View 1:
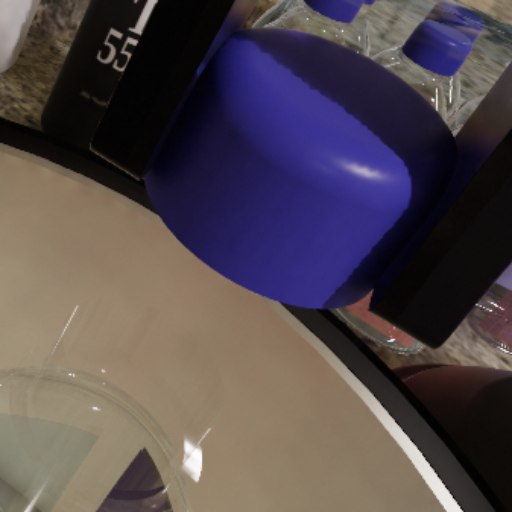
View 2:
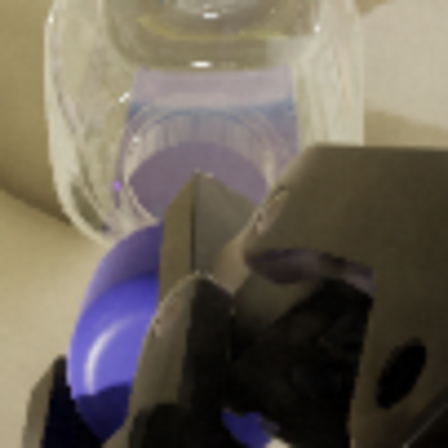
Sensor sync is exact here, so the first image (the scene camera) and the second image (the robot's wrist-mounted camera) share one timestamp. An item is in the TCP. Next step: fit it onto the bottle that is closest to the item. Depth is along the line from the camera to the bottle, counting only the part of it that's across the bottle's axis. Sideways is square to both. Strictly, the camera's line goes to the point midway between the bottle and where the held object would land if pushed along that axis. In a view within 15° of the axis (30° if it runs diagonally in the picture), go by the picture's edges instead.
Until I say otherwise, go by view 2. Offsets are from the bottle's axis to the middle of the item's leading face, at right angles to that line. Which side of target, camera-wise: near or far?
Far.

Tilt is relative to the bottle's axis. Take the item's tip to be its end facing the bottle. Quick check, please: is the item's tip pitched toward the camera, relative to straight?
No

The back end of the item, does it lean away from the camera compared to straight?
No

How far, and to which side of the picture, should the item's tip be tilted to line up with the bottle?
4° to the left

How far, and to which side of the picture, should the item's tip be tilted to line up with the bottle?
4° to the left
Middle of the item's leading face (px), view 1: x=257, y=212
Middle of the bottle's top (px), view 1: x=143, y=361
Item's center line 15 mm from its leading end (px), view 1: x=319, y=122
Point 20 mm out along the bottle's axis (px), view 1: x=205, y=266
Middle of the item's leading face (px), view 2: x=192, y=318
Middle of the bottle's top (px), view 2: x=197, y=213
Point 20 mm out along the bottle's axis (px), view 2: x=193, y=270
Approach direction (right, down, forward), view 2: [0.12, -0.39, 0.91]
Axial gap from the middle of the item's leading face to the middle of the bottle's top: 0.030 m
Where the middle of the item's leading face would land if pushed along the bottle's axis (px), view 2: x=197, y=226
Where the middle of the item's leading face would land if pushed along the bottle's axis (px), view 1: x=157, y=364

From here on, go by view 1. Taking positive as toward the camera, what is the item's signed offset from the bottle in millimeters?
-1 mm

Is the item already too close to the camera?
No
